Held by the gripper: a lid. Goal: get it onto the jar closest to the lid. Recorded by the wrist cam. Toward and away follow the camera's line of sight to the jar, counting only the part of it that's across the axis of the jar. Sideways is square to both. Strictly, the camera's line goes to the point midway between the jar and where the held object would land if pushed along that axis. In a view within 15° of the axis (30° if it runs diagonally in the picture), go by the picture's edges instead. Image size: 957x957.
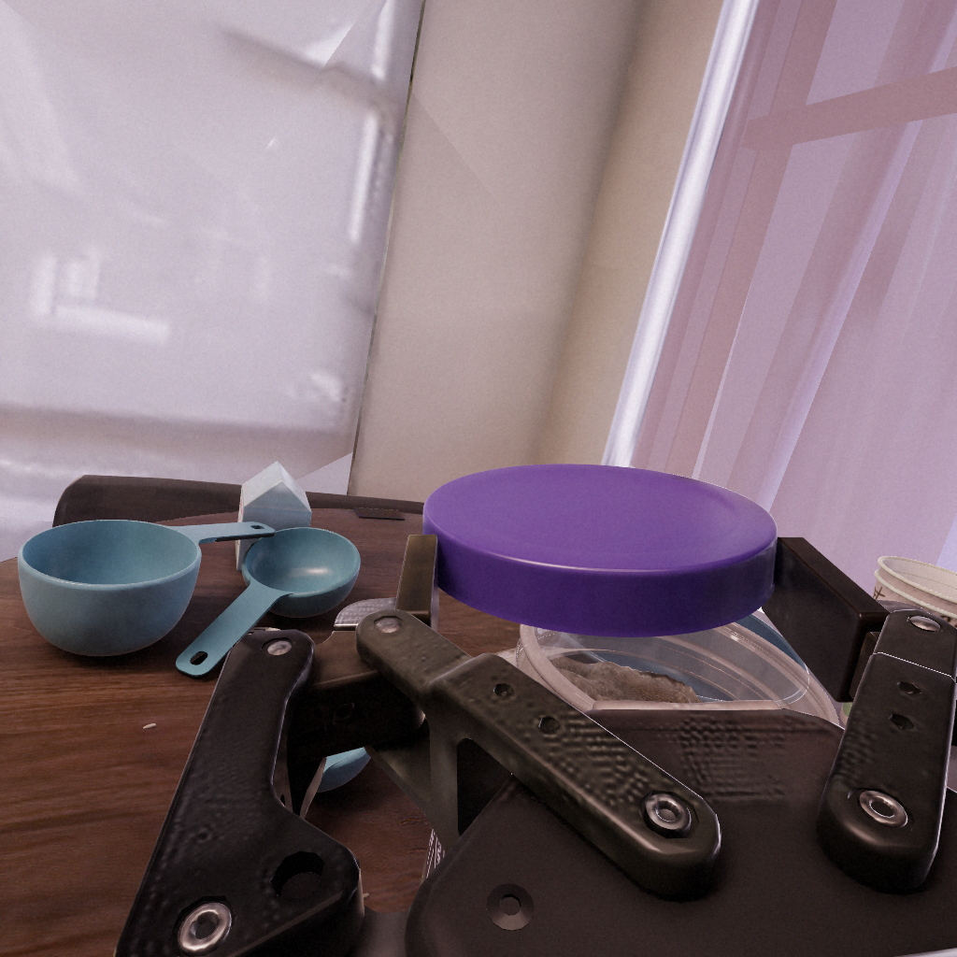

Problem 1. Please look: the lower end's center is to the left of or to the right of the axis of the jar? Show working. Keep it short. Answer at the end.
Lower end at [590, 552], jar at [675, 654]
Gap along the axis ≈ 21.5 mm
Pushed straight on, it lands at [571, 620]
Its miss has a component of 109.7 px to the left
Scale that way ≈ 3.67 px/mm
Offset = 109.7 / 3.67 = 29.9 mm
Answer: left

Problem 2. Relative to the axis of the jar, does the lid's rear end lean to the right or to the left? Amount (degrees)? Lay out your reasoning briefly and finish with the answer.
Lower end at [590, 552]
10 mm back along its center line: [592, 518]
If it were straight, that would be at [599, 519]
The difference has a component of 7.0 px to the left
At about 3.67 px/mm, that's 7.0 / 3.67 = 1.9 mm
Its rear end leans asin(1.9 / 10) = 11° that way, so its lower end points to the right
Answer: left, 11 deg
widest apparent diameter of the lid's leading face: 354 px
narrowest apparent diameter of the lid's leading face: 131 px
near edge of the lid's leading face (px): [550, 630]
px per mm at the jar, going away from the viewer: 1.6
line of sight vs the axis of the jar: 65 deg
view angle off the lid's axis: 69 deg
